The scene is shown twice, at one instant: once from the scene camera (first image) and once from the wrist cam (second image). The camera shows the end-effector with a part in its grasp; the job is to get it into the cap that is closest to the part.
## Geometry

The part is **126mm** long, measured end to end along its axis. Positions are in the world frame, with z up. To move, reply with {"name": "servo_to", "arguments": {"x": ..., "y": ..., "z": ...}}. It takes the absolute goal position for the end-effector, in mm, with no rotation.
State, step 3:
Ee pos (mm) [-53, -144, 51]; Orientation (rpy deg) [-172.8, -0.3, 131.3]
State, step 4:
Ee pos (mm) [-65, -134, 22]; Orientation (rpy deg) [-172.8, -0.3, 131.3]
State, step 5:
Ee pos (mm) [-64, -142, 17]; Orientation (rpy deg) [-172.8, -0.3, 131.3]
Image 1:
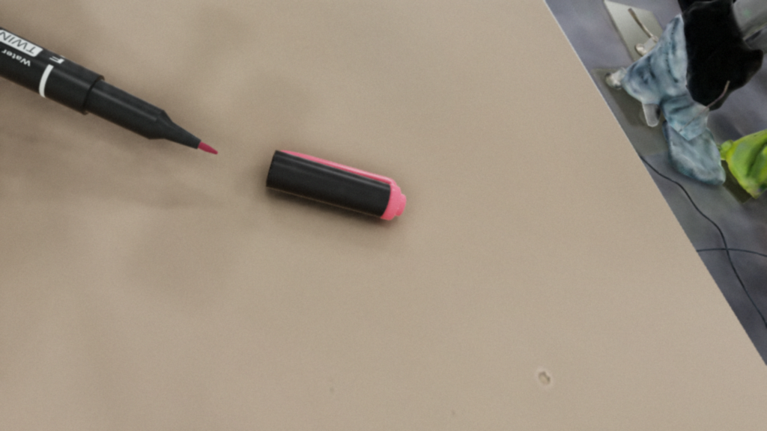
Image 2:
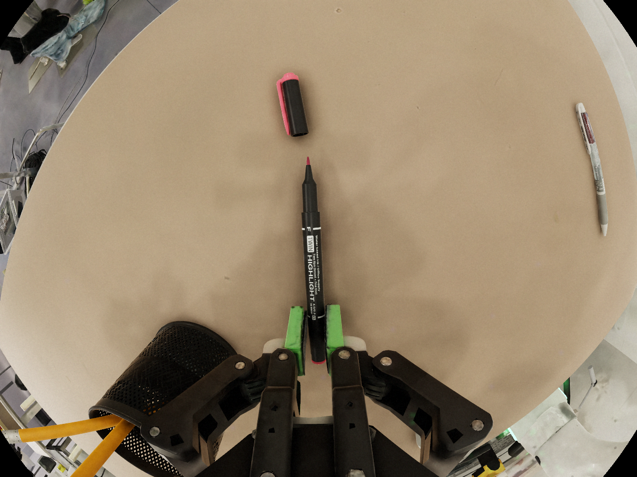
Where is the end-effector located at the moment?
[-64, -142, 17]
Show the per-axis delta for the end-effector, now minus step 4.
[1, -8, -5]
